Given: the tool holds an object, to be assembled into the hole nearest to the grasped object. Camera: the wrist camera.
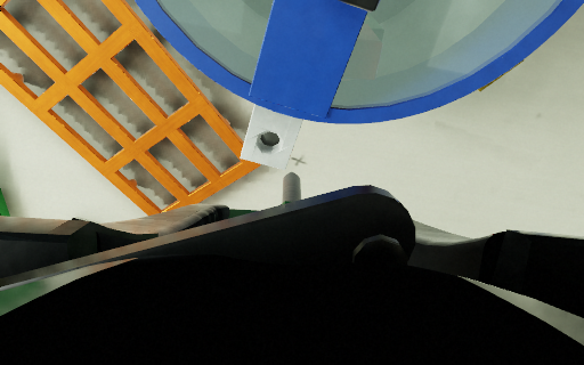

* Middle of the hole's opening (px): [270, 142]
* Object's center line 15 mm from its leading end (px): [291, 196]
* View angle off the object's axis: 27.4°
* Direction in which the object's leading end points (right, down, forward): [0.00, -0.48, 0.88]
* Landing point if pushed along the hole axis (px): [291, 155]
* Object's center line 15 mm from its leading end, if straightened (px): [291, 199]
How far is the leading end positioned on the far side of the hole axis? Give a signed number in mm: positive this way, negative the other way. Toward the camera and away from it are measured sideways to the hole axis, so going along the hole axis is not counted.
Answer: 5.2
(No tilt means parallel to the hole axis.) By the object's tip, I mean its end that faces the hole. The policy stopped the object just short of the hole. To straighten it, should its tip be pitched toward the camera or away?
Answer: Its tip should be pitched toward the camera.
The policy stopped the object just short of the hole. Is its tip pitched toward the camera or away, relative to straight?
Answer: Its tip is pitched away from the camera.
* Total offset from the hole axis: 9.8 mm
